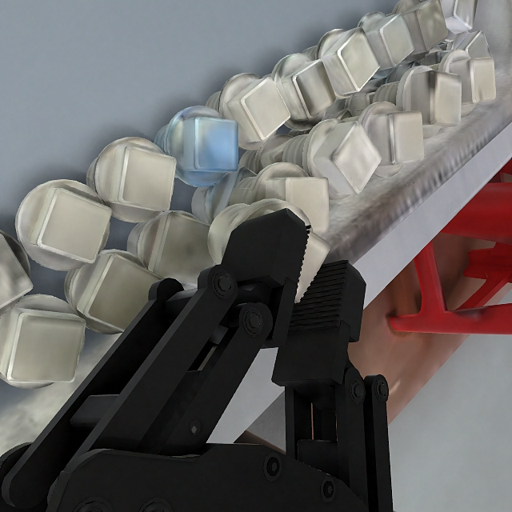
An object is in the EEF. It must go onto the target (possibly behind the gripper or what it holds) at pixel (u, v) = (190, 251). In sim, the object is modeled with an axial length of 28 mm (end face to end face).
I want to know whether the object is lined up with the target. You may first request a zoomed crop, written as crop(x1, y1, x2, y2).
crop(90, 150, 290, 350)
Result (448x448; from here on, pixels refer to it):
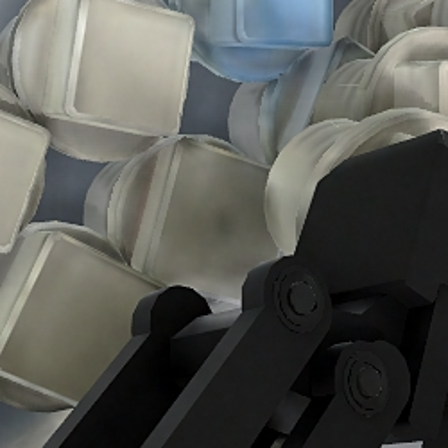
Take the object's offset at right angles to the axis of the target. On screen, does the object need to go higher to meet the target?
No
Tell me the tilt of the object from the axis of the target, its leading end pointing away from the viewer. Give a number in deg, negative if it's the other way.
3
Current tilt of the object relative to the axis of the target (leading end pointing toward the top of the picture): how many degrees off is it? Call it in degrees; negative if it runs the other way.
11
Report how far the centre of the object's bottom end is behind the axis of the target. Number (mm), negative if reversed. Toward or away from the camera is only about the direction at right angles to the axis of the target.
1.4
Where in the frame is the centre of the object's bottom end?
(328, 193)
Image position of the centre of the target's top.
(226, 226)
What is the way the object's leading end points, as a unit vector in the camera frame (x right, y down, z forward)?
[-0.53, -0.25, 0.81]
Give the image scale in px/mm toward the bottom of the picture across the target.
7.1
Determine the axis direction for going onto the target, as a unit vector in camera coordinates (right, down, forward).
[-0.60, -0.07, 0.79]
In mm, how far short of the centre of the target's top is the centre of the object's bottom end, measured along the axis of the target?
22.0 mm
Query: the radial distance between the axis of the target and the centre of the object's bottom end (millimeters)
5.9
